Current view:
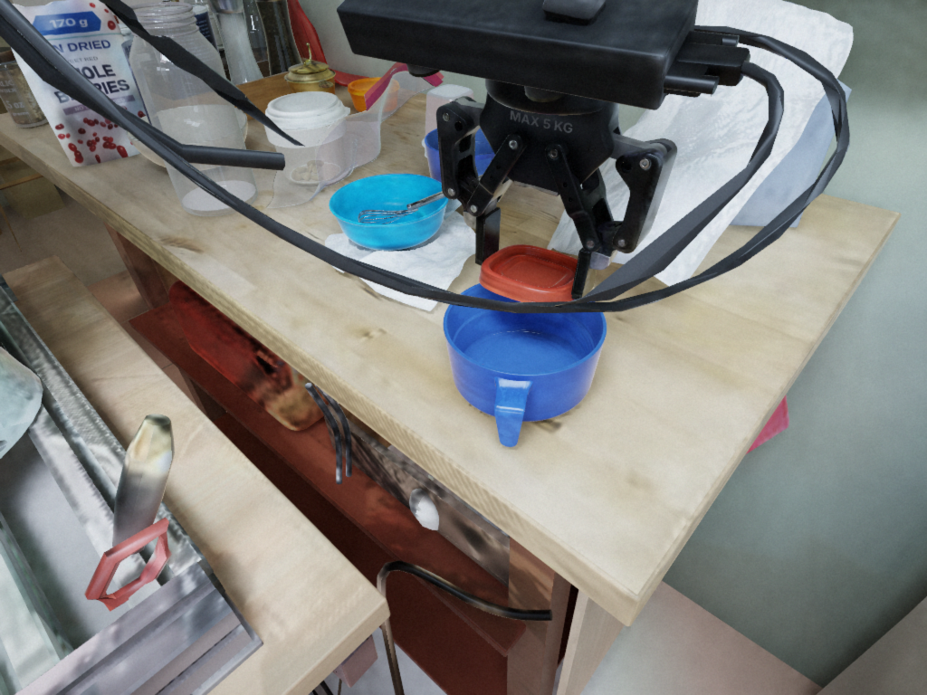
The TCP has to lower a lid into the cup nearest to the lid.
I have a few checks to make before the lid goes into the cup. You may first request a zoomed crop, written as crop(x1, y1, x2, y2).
crop(350, 150, 670, 470)
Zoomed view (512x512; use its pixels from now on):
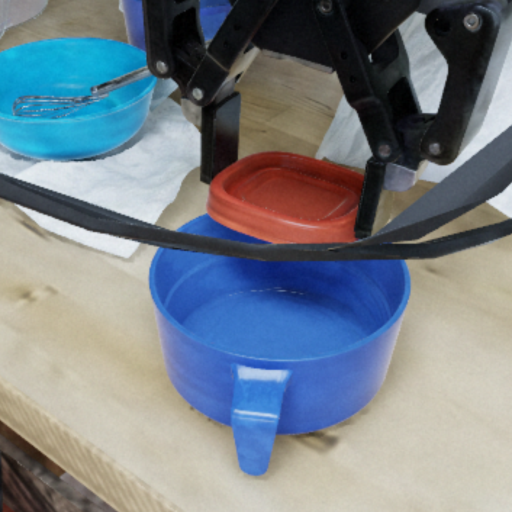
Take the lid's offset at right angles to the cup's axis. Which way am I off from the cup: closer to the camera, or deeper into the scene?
Deeper into the scene.
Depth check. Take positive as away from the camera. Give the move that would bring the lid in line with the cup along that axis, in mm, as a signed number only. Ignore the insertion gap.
-32
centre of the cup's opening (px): [278, 271]
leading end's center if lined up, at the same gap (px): [278, 253]
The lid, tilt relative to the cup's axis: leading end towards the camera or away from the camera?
towards
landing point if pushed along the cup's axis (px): [293, 228]
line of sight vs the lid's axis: 63.7 degrees
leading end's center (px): [294, 210]
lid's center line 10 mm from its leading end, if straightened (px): [295, 191]
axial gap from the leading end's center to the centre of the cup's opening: 9 mm
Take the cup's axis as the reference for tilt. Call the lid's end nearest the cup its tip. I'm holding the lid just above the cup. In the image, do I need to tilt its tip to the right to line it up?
Yes
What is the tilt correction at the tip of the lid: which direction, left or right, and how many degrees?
Right, 5.1°
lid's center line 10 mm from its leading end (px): [297, 189]
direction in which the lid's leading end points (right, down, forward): [-0.07, 0.83, 0.56]
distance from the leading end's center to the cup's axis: 33 mm
